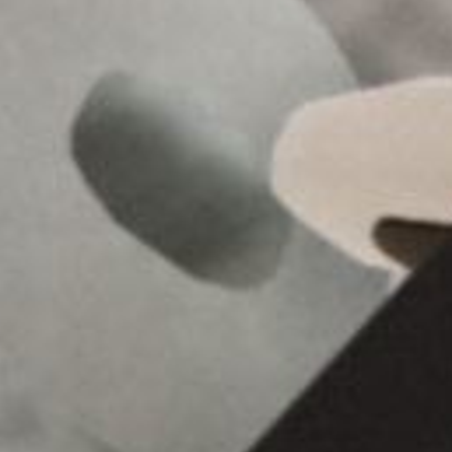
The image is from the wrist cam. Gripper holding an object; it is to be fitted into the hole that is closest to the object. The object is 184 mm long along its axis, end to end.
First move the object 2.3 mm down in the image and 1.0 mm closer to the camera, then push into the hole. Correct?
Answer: Not yet. That move goes the wrong way. Swing the object's tail end 15 deg up in the image and 5 deg farther from the camera, pivoting on its leading end. Move the object 2.3 mm up in the image and 1.0 mm closer to the camera. Then push it straight in.

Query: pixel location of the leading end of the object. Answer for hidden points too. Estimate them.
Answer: (303, 183)

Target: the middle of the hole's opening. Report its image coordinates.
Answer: (185, 180)

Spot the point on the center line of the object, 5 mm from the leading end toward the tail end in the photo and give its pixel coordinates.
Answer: (372, 185)

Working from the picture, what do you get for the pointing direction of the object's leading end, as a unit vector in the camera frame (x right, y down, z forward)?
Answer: [-0.69, 0.11, 0.72]

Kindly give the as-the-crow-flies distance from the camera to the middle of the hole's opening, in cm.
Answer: 10.4 cm

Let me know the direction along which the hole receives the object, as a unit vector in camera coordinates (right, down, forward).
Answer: [-0.67, 0.37, 0.64]

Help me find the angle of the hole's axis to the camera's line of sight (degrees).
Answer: 39 deg

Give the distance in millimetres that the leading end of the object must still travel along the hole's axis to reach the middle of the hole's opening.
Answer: 7.1 mm

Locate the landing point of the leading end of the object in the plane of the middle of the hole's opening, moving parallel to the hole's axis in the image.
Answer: (216, 218)

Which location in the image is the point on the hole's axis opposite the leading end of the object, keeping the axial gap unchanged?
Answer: (271, 143)
